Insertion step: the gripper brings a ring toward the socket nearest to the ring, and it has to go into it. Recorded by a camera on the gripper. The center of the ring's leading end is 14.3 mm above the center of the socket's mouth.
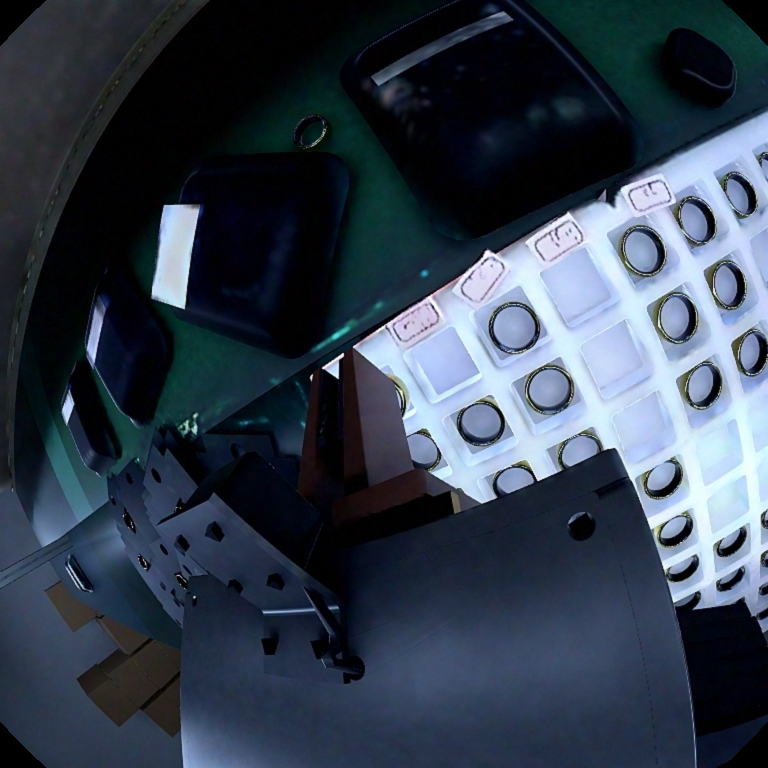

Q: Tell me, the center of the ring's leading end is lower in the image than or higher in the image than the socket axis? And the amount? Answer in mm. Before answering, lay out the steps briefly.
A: Leading end at [384, 397], socket at [380, 400]
Gap along the axis ≈ 14.3 mm
Pushed straight in, it lands at [395, 389]
Its miss has a component of 12.0 px toward the top of the picture
Scale that way ≈ 2.0 px/mm
Offset = 12.0 / 2.0 = 6.0 mm
=> Higher, 6.0 mm
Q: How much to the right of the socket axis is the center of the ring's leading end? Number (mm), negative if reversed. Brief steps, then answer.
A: Leading end at [384, 397], socket at [380, 400]
Gap along the axis ≈ 14.3 mm
Pushed straight in, it lands at [395, 389]
Its miss has a component of 15.4 px right
Scale that way ≈ 1.96 px/mm
Offset = 15.4 / 1.96 = 7.9 mm
=> 7.9
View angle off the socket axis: 27 degrees
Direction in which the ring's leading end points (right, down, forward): [0.33, -0.24, 0.91]
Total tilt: 2 degrees
